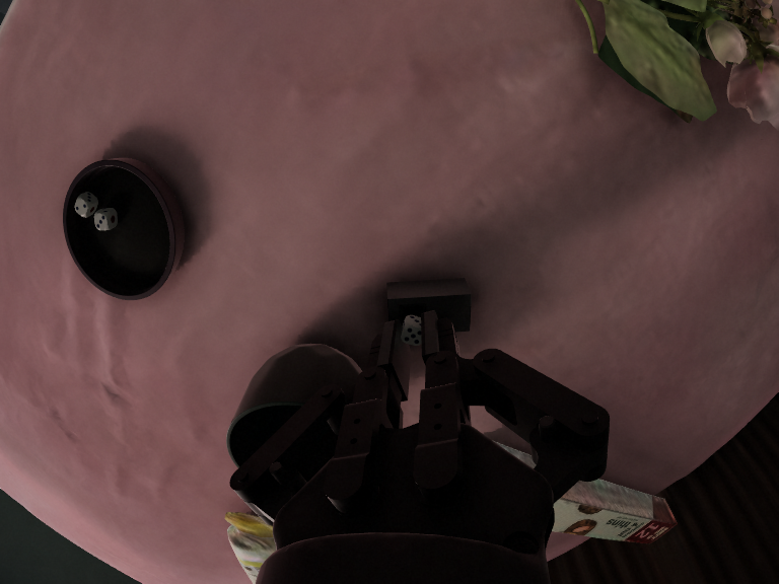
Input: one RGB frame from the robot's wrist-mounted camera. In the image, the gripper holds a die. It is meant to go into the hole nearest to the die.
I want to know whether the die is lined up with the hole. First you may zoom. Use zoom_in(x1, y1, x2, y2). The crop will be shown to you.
zoom_in(360, 270, 470, 380)
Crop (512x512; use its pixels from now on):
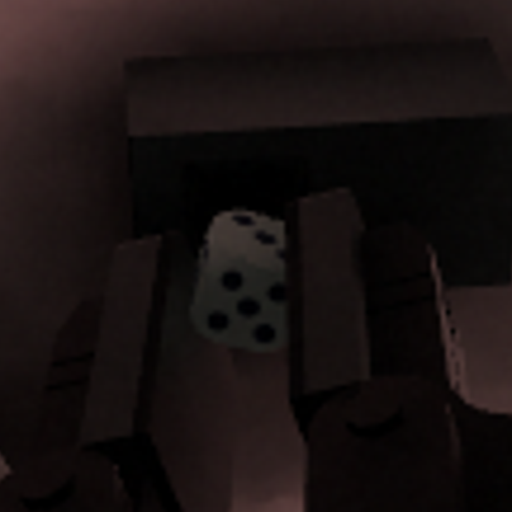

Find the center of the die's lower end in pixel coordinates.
(252, 255)

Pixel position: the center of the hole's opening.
(246, 213)

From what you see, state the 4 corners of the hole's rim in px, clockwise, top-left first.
(191, 170), (298, 164), (299, 255), (195, 261)

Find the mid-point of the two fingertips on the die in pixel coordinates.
(259, 324)

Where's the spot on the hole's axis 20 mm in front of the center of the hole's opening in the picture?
(261, 311)

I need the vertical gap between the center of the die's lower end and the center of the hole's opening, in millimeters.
8.5 mm

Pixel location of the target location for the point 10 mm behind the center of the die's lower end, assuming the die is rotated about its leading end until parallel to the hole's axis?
(259, 305)

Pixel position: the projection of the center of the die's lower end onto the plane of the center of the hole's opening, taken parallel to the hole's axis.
(245, 215)

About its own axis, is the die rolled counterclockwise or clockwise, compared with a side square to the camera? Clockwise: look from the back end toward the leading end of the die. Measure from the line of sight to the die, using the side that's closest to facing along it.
Clockwise

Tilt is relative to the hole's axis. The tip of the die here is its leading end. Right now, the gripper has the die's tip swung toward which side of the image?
Right

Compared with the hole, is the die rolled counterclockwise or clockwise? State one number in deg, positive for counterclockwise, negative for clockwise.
-18

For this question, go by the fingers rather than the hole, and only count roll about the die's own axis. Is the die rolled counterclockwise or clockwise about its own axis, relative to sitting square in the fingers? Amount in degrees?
Clockwise, 33°

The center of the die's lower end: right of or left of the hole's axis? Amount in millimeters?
Left, 0.1 mm

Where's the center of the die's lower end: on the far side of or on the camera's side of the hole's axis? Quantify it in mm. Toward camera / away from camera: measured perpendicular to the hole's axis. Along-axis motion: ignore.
Far side, 0.3 mm

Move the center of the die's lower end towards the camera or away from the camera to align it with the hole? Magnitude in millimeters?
Towards, 0.3 mm
